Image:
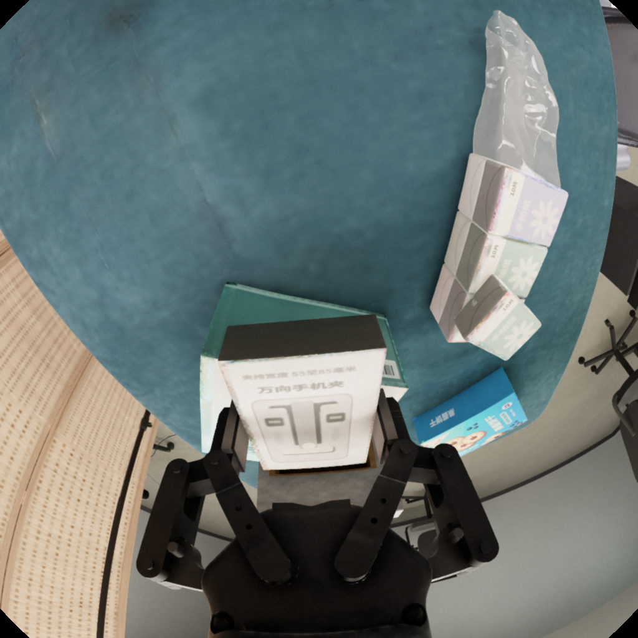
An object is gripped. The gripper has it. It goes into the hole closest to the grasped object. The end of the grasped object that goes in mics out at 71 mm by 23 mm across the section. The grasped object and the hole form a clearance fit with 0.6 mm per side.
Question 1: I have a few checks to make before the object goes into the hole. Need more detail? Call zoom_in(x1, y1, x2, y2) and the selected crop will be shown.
zoom_in(170, 270, 430, 530)
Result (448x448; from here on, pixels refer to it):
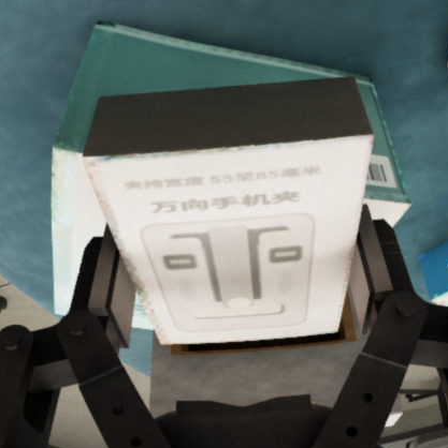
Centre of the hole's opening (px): (261, 323)
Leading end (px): (247, 316)
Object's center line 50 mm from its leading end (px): (235, 251)
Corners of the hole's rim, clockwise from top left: (182, 304), (338, 292), (345, 339), (180, 351)
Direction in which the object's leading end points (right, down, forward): [0.06, 0.78, 0.62]
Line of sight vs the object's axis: 26°
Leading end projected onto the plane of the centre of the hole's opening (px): (251, 335)
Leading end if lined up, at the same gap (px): (258, 302)
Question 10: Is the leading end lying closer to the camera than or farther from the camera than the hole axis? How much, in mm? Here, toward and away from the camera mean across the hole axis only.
Closer, 5.3 mm
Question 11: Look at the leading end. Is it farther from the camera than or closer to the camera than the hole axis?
Closer
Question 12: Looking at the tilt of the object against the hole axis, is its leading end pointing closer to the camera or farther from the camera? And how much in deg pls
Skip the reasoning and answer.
Closer, 1°
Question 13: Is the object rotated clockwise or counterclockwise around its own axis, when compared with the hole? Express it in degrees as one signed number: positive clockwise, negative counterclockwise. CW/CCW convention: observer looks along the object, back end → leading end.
0
